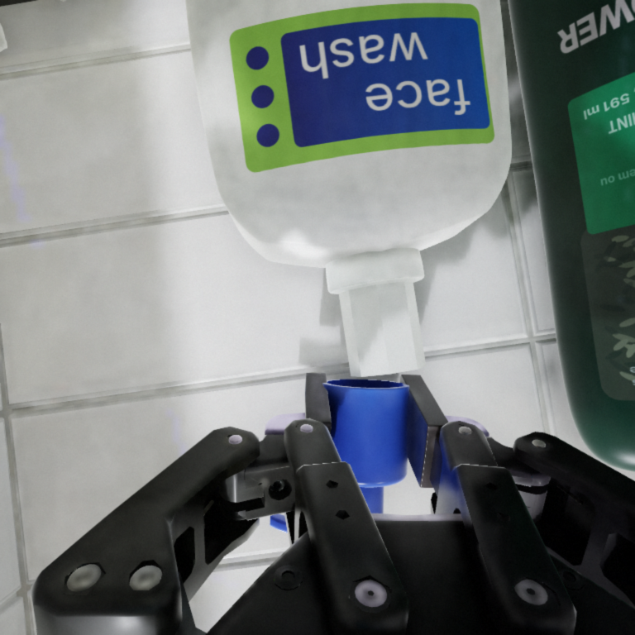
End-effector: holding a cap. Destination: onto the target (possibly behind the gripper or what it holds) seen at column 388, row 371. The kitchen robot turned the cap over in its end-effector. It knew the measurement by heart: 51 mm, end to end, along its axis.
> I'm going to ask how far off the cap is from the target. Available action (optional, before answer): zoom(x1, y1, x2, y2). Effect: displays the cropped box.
zoom(260, 350, 450, 540)
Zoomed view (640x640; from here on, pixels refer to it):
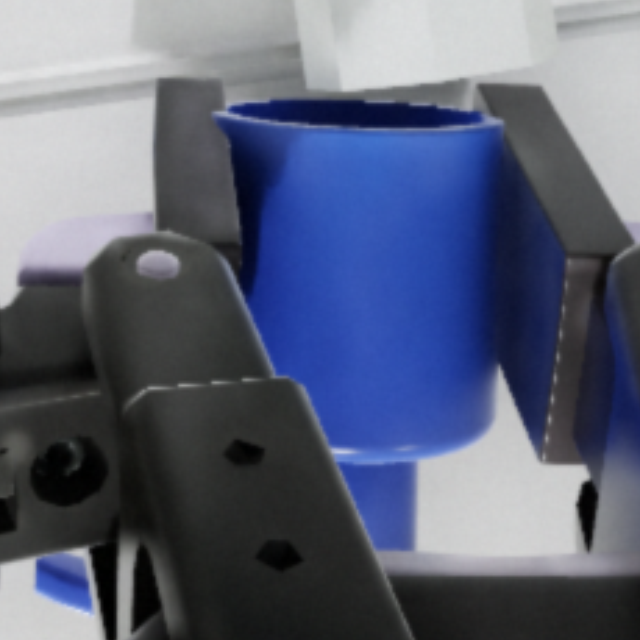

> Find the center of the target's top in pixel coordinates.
[432, 72]

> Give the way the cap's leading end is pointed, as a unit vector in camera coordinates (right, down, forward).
[0.02, -1.00, 0.03]

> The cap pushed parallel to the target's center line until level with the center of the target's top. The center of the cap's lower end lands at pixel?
[351, 80]

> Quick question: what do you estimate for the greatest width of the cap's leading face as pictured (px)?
295

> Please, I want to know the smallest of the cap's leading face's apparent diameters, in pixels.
31

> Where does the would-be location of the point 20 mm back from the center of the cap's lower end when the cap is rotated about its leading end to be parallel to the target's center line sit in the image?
[384, 309]

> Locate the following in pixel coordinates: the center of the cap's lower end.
[355, 112]

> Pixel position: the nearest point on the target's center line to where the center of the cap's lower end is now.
[437, 105]

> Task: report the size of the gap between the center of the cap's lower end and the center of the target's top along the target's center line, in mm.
3.3

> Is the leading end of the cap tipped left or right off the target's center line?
right

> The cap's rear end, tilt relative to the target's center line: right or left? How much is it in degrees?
9.5° left

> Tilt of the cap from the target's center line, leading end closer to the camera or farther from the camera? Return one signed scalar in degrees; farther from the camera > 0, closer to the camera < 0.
-0.3

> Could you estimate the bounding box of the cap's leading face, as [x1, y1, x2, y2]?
[209, 97, 504, 130]

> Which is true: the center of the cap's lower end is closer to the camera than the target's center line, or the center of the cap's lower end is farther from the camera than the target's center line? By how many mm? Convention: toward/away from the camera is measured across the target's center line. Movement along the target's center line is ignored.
Hard to tell from this view: somewhere between 5.0 mm closer and 10.0 mm farther. I'd look again from closer, or from another side.

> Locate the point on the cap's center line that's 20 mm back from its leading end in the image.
[351, 310]
